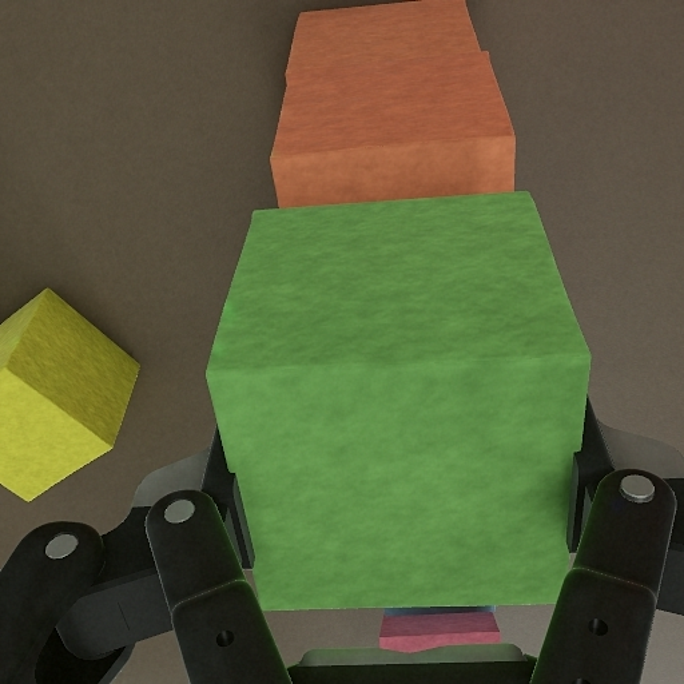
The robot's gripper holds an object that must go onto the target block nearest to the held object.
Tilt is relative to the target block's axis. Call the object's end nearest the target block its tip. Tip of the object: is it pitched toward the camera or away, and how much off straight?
Away, 4.3°

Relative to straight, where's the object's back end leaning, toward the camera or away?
It's leaning toward the camera.

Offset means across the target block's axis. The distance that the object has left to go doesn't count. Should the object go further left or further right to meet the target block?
right

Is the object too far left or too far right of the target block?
left
